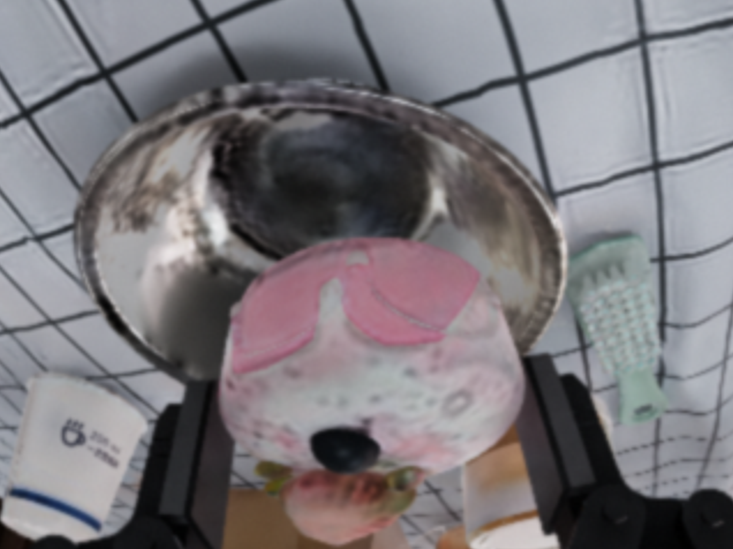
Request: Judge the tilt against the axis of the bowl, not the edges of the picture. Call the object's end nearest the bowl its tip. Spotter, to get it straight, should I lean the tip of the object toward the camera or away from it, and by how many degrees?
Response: Away from the camera, 3°

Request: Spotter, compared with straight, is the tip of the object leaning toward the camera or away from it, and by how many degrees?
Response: Toward the camera, 3°

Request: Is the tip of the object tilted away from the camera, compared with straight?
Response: No

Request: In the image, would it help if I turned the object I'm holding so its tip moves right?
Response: Yes

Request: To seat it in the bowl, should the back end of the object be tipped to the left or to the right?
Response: left

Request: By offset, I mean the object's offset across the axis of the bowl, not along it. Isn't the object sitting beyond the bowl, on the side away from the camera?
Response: No

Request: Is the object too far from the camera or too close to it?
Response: Too close to the camera, by 2.7 mm.

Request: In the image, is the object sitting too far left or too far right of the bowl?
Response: Right

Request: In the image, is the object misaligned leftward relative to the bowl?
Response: No

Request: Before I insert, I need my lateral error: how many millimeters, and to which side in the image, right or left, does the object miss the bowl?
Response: 15.3 mm, right
